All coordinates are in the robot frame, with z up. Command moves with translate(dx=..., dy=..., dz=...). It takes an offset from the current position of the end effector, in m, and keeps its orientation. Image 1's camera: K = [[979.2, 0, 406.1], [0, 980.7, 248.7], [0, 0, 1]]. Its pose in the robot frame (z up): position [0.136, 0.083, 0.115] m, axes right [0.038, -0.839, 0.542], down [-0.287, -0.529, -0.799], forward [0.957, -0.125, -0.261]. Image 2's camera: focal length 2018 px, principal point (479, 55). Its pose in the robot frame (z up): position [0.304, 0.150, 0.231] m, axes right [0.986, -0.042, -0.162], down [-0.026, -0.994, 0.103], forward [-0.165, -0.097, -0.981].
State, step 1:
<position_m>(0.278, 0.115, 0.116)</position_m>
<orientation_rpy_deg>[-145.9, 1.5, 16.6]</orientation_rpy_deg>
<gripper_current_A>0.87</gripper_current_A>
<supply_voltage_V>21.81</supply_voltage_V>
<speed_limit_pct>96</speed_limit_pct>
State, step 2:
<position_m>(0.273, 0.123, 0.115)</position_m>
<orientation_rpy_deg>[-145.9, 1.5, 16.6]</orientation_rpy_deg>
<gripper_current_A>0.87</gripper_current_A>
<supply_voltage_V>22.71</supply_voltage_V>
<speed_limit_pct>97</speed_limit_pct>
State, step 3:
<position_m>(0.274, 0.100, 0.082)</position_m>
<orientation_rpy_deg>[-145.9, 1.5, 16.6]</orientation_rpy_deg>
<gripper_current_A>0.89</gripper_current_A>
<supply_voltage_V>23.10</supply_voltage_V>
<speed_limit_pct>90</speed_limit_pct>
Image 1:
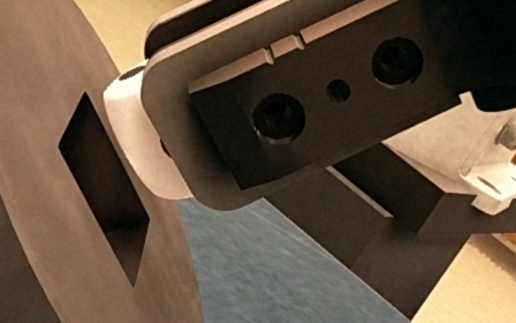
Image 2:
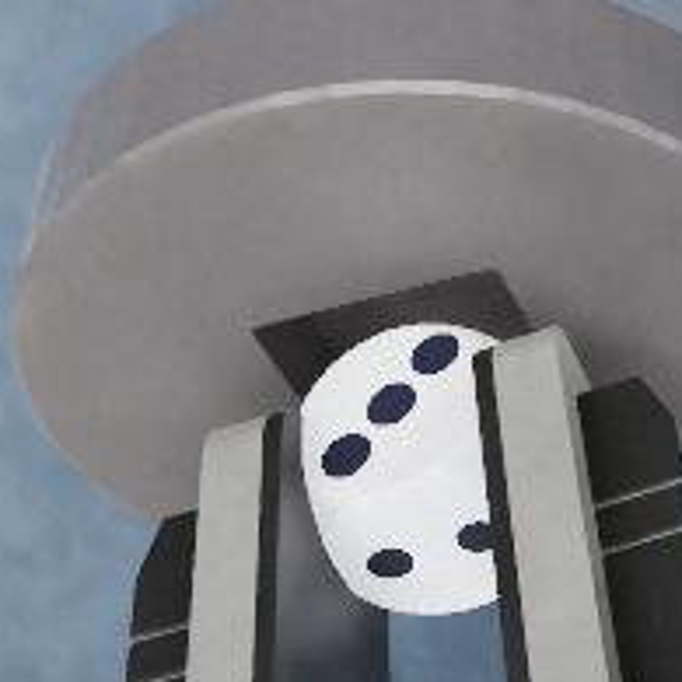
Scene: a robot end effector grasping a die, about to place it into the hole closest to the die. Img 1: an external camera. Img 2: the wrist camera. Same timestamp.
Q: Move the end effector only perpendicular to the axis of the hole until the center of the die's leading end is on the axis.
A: translate(dx=-0.001, dy=-0.003, dz=-0.003)
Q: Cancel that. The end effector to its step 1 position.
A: translate(dx=0.004, dy=0.015, dz=0.034)
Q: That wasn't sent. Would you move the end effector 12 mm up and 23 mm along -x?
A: translate(dx=-0.023, dy=0.000, dz=0.012)
